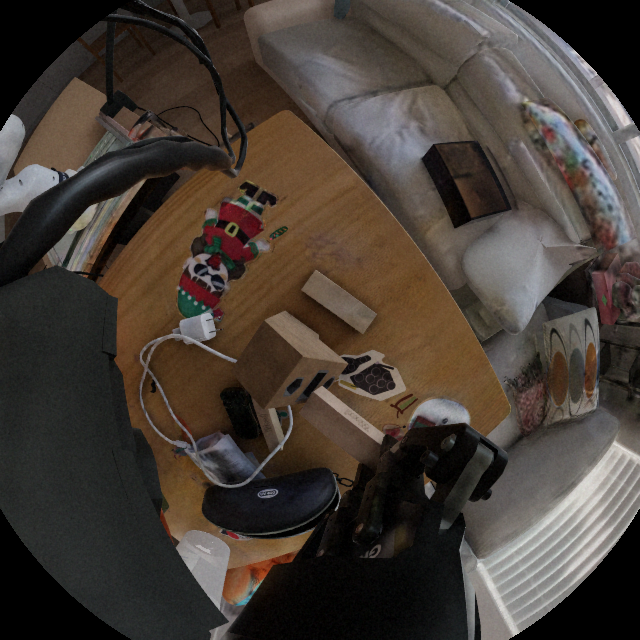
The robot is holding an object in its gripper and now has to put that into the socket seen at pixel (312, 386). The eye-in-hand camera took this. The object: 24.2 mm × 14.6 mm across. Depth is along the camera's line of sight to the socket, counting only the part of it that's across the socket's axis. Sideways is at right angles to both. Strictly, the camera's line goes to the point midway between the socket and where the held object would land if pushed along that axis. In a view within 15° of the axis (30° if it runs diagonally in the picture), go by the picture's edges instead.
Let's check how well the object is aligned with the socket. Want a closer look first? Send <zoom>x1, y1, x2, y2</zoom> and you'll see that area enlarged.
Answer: <zoom>270, 330, 410, 470</zoom>
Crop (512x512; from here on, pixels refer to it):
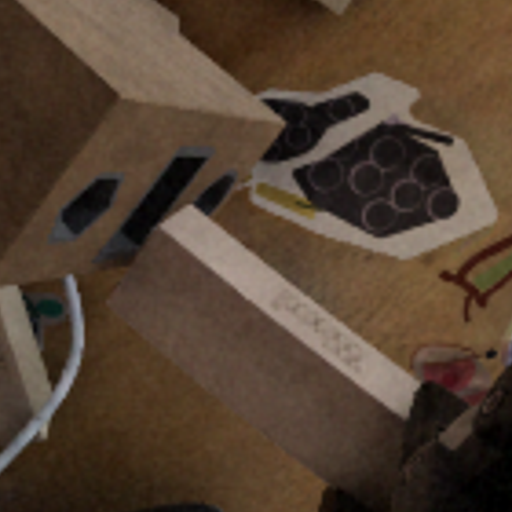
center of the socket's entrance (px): (156, 204)
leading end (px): (147, 253)
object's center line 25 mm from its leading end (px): (239, 329)
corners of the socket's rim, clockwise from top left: (176, 156), (207, 157), (137, 248), (101, 253)
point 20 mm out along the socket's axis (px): (226, 269)
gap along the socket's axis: 4.2 mm
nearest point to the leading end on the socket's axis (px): (170, 218)
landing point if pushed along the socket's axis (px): (133, 240)
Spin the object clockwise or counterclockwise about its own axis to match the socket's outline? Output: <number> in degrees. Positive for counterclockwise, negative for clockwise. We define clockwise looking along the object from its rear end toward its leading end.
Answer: -14.6
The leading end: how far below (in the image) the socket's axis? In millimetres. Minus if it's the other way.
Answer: 8.7
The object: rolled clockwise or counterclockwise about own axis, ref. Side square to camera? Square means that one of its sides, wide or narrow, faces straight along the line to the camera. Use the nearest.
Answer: counterclockwise
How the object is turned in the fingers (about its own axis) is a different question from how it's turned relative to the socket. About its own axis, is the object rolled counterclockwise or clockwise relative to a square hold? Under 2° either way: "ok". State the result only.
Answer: counterclockwise
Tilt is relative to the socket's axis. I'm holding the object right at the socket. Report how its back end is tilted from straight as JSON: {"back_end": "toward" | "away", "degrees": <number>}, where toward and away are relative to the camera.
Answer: {"back_end": "away", "degrees": 6.7}
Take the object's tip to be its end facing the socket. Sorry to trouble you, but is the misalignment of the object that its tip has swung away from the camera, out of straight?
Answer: No
